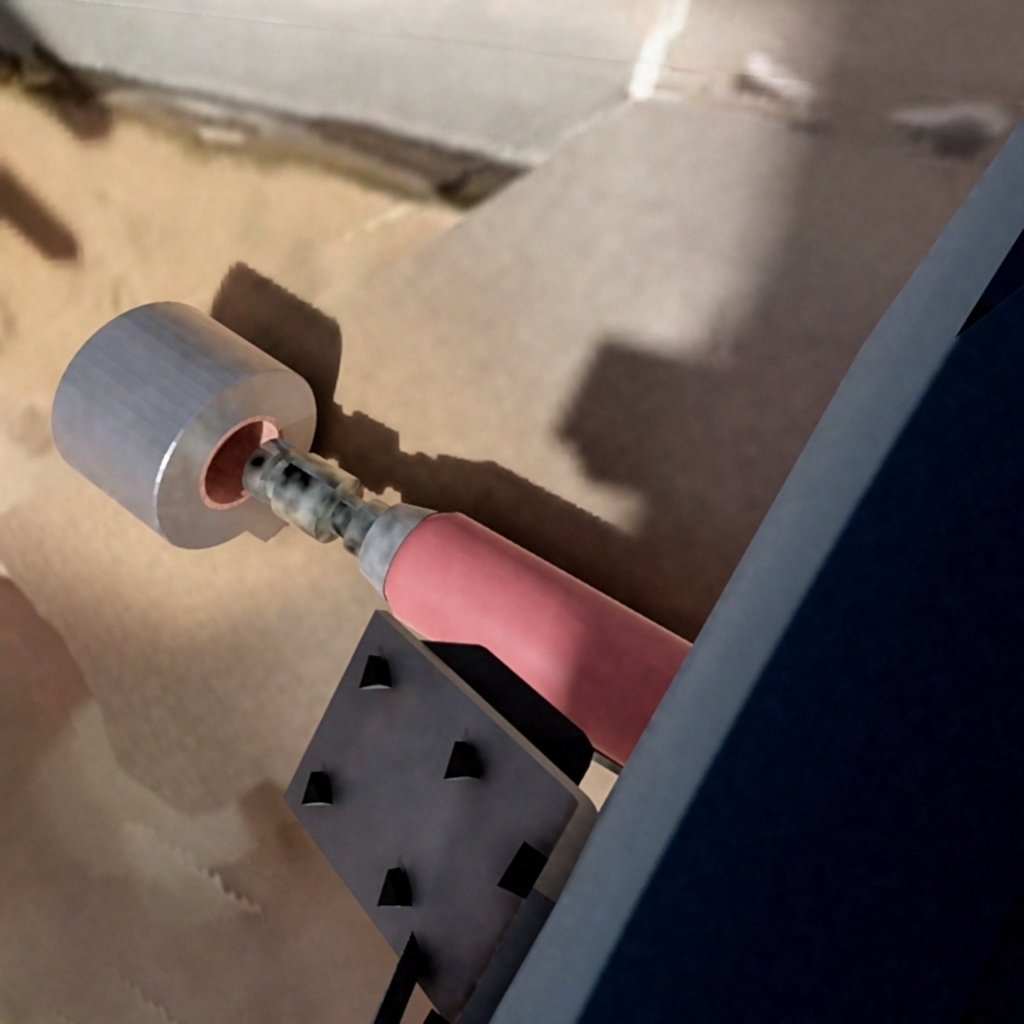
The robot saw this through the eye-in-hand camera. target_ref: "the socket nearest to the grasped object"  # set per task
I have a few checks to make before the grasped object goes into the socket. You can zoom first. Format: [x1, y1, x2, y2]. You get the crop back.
[170, 320, 480, 630]
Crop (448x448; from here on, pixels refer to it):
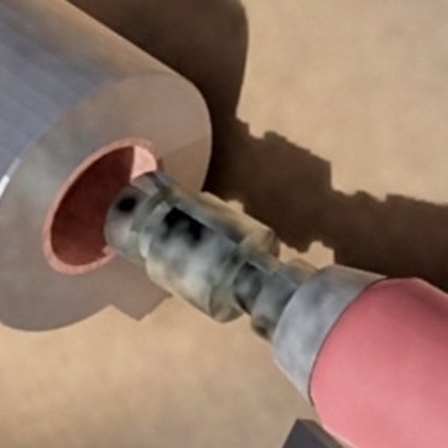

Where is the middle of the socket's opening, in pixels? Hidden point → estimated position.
[105, 206]

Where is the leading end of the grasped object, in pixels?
[134, 208]

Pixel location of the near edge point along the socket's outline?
[71, 183]

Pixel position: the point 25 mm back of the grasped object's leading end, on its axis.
[250, 279]

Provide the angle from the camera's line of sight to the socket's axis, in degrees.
57

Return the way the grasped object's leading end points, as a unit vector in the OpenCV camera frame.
[-0.83, -0.47, 0.30]

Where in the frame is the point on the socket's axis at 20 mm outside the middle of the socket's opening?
[196, 271]

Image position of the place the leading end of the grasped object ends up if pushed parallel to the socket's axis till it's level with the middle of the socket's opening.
[126, 203]

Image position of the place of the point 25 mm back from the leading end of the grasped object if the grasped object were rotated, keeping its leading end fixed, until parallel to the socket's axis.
[247, 288]

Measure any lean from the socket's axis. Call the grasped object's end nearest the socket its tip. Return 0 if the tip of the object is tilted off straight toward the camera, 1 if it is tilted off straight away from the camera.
1

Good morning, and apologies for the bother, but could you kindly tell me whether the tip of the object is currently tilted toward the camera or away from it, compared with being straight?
Away

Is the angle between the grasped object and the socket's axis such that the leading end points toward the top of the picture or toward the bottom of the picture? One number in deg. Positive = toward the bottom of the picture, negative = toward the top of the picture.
3

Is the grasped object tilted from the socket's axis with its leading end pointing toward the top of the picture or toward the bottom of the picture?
down

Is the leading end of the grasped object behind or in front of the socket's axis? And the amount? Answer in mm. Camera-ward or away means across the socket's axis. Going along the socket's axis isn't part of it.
4 mm behind

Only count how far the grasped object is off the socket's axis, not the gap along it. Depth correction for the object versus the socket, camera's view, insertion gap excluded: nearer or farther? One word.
nearer
